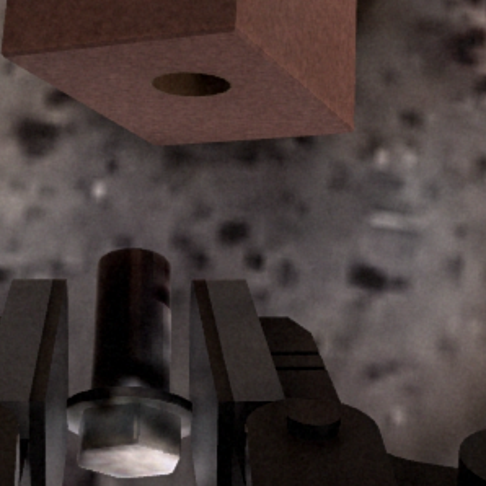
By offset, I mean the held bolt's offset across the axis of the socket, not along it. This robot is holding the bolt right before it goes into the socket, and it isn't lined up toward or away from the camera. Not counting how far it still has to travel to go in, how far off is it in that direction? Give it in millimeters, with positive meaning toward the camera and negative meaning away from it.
+2.0 mm

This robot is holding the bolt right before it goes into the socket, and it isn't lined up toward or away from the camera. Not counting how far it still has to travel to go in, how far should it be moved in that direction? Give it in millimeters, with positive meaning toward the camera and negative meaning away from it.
-2.0 mm

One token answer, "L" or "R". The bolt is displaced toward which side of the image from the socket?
L

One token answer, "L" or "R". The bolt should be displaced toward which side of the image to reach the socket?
R

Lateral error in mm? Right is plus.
-6.4 mm

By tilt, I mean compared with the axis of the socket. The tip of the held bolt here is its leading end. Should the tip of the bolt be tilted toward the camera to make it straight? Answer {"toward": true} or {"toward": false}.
{"toward": true}

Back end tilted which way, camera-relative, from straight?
Toward the camera.

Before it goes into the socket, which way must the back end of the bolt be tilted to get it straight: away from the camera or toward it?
The back end must be tilted 18.3° away from the camera.
